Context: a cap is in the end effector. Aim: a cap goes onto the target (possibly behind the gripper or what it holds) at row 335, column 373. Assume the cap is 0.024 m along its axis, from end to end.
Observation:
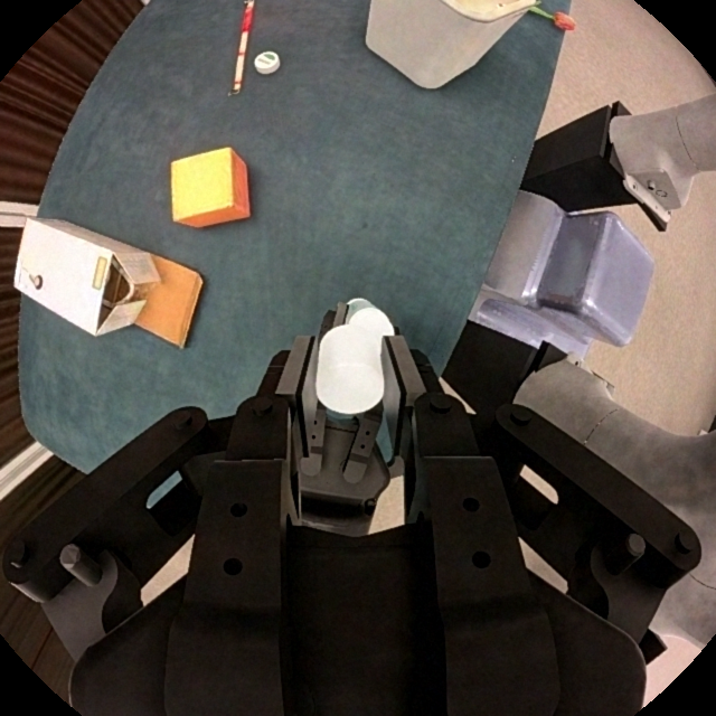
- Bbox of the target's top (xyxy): [352, 314, 394, 355]

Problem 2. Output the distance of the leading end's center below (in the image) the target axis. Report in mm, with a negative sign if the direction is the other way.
+0.2

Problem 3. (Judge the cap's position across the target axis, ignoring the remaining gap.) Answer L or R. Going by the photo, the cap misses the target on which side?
L

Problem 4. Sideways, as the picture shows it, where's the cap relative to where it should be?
Too far left
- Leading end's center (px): [349, 349]
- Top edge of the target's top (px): [373, 314]

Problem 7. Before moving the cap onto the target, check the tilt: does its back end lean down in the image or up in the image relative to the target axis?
Down

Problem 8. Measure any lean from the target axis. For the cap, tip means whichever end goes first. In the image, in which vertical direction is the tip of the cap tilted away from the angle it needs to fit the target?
Up
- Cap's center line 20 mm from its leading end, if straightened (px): [352, 364]

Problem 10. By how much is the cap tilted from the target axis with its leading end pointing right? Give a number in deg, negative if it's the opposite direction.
+2.7

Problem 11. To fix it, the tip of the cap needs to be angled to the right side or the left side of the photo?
It needs to be angled to the left side.
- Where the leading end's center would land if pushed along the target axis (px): [346, 336]
